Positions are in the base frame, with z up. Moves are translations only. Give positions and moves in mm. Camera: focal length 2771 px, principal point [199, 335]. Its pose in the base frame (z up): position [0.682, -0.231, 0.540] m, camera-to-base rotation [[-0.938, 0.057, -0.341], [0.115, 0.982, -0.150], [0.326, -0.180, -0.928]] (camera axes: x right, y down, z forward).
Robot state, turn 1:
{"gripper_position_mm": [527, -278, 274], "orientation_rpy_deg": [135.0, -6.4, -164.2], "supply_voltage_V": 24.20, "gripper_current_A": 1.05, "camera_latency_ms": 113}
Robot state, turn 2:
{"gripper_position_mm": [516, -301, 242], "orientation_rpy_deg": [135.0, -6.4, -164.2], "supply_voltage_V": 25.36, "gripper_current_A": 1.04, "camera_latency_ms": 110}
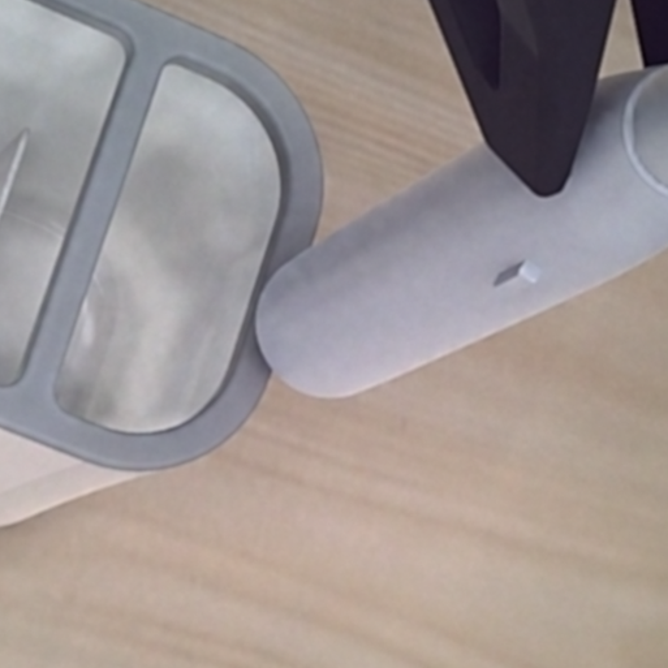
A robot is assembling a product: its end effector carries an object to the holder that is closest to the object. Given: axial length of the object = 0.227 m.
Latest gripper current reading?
1.04 A

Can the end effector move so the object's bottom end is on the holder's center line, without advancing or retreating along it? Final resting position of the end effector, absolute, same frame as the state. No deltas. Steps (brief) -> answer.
Now at [516, -301, 242]
Move by [21, -14, 0]
x: 516 + 21 = 537
y: -301 - 14 = -315
z: 242 + 0 = 242
So: [537, -315, 242]

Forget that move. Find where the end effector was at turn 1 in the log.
[527, -278, 274]

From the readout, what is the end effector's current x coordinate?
516

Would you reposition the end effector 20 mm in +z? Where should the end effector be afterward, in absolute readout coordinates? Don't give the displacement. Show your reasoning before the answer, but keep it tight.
Now at [516, -301, 242]
Move by [0, 0, 20]
x: 516 + 0 = 516
y: -301 + 0 = -301
z: 242 + 20 = 262
So: [516, -301, 262]
